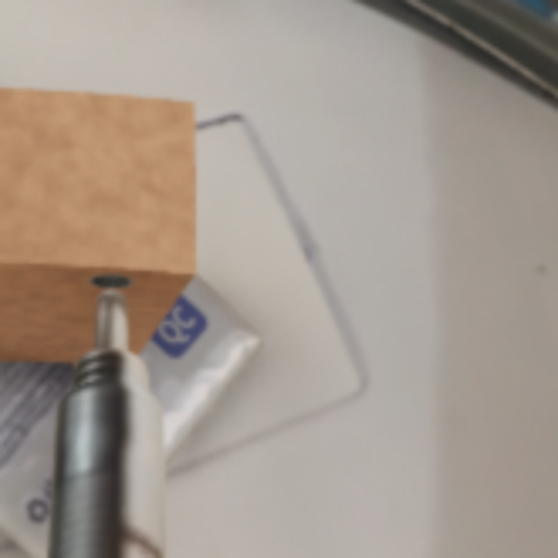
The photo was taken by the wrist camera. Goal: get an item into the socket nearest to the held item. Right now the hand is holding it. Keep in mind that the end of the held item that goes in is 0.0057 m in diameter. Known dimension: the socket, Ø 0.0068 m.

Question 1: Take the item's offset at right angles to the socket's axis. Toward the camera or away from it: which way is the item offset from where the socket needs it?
Toward

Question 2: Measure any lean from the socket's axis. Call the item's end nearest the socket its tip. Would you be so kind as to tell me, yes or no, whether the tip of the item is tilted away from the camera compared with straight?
Yes
